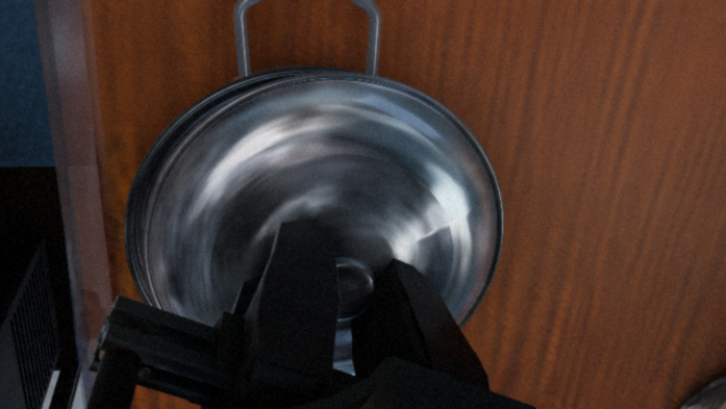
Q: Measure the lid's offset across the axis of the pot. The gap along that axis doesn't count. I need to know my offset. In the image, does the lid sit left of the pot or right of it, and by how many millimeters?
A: Right of it, 4.7 mm
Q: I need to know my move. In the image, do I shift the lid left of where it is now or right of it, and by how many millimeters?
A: Left of it, 4.7 mm
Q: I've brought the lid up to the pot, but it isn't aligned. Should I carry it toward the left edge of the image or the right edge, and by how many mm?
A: The left edge, 4.7 mm
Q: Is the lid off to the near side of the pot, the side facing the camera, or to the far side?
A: near
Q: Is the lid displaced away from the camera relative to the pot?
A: No
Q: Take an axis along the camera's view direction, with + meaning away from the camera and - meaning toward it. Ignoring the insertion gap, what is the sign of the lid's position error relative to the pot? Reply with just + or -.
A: -
